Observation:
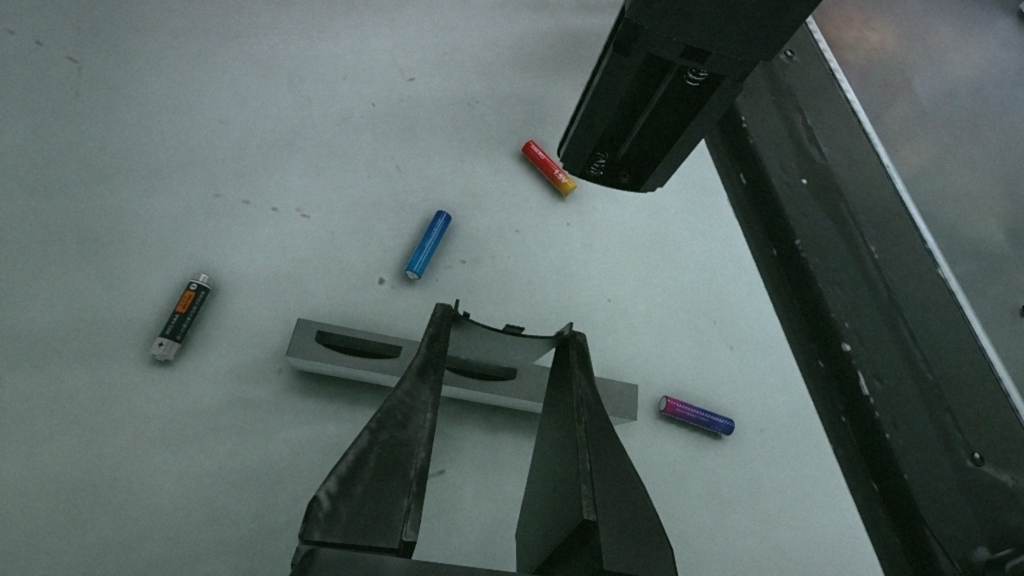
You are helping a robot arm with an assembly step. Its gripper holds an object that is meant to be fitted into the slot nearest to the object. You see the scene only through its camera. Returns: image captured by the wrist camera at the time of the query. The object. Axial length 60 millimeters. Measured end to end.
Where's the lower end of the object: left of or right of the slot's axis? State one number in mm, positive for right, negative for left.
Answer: 0.6

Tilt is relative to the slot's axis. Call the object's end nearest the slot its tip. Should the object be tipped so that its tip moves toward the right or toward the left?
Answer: Its tip should move toward the left.

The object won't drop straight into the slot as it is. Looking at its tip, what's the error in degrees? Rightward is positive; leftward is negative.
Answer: +3°

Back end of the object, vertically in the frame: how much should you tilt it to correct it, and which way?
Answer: 3°, up

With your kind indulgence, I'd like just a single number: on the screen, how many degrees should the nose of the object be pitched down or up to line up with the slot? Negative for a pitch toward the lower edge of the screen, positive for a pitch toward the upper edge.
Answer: -3°
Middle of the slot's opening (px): (476, 370)
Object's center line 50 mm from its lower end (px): (510, 327)
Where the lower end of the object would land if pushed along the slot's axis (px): (478, 368)
